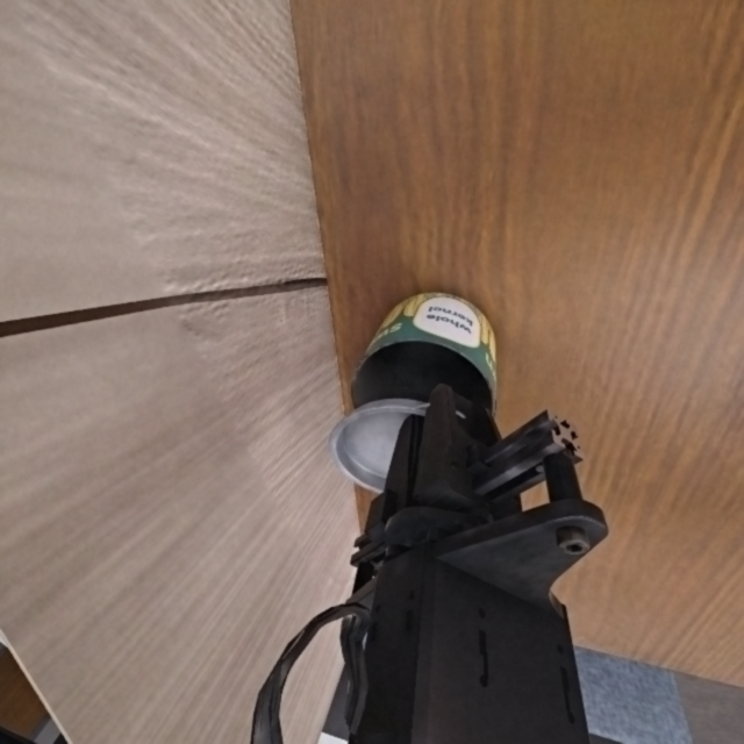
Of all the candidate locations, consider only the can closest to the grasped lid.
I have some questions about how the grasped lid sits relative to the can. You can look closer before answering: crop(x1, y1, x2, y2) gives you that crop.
crop(310, 310, 600, 600)
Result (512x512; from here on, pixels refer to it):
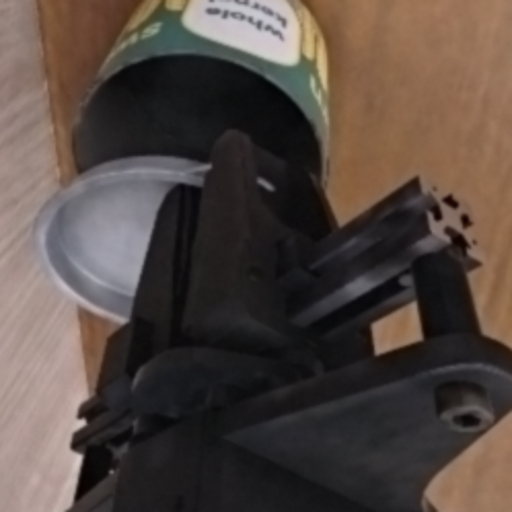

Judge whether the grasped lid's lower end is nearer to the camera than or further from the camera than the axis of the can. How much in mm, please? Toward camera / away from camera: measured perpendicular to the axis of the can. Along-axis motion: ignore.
18.1 mm further

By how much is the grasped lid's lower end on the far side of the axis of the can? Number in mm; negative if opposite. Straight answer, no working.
18.1

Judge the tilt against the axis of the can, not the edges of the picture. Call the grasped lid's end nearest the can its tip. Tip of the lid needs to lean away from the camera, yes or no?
Yes

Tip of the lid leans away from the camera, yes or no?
No

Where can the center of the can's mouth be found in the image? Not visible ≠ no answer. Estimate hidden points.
(193, 163)

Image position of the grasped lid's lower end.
(166, 235)

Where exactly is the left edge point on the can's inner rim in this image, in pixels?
(77, 129)

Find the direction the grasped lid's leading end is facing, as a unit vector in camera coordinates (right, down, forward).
[0.16, -0.66, 0.74]

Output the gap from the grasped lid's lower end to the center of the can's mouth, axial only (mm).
9.1

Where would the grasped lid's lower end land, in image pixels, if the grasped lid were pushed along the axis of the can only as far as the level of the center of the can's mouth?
(172, 213)

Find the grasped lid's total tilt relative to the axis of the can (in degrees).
11

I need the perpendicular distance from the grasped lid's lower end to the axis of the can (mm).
18.2
